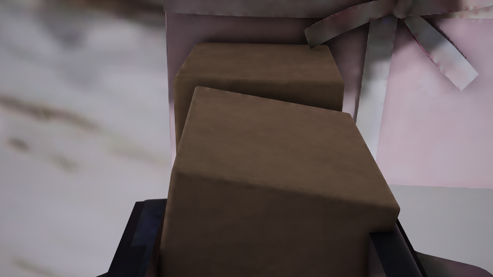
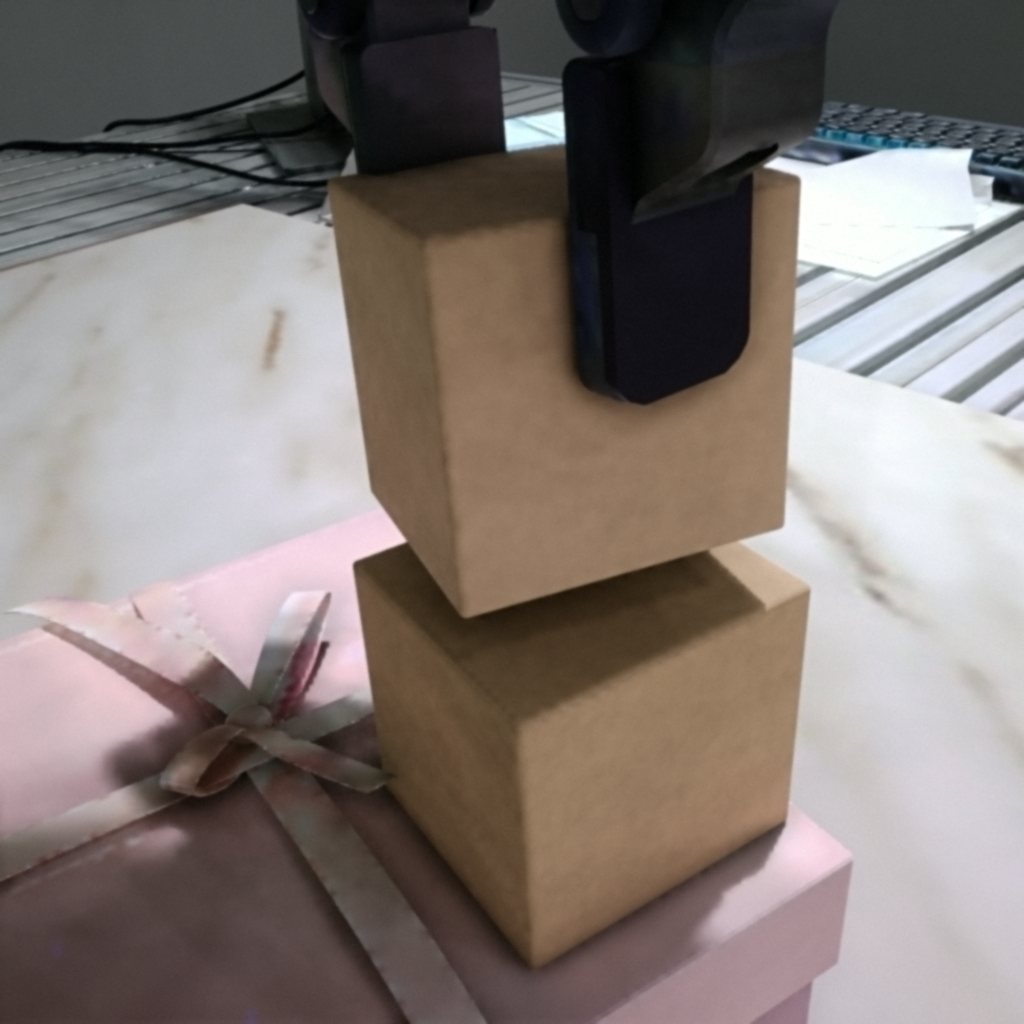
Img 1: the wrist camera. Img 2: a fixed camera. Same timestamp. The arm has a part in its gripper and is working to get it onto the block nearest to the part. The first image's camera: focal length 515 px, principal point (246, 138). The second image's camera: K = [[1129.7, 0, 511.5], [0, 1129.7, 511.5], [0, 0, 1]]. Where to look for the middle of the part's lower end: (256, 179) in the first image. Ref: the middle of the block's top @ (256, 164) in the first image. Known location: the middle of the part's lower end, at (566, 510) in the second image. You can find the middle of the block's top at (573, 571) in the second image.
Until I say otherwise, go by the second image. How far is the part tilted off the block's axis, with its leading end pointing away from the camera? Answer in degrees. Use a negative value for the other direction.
-3

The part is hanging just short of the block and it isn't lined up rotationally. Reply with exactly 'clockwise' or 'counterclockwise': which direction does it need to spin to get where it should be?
counterclockwise

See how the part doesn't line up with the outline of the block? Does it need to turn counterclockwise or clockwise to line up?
counterclockwise

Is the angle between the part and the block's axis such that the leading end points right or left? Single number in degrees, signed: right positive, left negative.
1

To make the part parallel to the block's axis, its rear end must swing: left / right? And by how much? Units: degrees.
1° right

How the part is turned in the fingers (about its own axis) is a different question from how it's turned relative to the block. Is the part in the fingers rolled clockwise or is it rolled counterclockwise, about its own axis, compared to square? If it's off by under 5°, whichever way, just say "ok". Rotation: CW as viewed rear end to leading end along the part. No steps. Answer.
clockwise

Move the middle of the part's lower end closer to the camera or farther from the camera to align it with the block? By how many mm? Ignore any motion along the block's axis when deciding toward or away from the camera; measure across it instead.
0.2 mm farther
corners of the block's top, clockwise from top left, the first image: (171, 77), (346, 81), (331, 242), (178, 236)
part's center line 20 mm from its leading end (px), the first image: (257, 217)
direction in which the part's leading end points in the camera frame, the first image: [0.00, -0.40, 0.92]
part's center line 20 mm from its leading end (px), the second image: (559, 384)
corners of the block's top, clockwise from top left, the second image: (347, 559), (614, 461), (816, 584), (516, 728)
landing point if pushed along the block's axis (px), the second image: (568, 572)
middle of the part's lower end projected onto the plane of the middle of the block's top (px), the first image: (257, 162)
